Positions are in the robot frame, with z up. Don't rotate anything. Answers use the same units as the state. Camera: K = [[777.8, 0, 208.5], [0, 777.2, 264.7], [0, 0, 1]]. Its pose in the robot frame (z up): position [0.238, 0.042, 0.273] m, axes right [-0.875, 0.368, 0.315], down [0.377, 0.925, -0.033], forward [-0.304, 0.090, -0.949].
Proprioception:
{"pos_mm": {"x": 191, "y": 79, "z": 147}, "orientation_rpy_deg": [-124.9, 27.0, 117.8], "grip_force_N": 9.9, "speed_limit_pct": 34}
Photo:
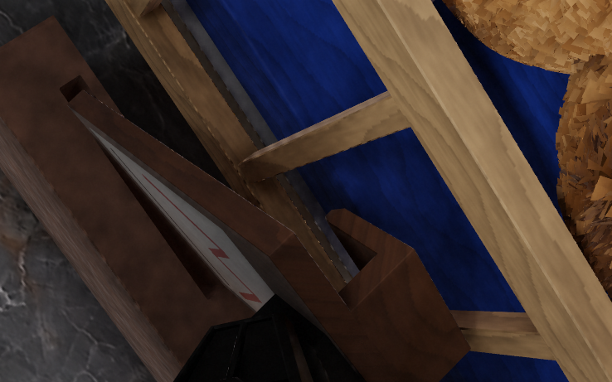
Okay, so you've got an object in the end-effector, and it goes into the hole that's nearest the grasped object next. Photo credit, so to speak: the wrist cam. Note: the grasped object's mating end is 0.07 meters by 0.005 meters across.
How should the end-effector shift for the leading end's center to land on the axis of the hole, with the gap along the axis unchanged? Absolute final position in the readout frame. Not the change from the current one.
{"x": 187, "y": 75, "z": 147}
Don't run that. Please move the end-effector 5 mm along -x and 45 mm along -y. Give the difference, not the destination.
{"x": -5, "y": -45, "z": 0}
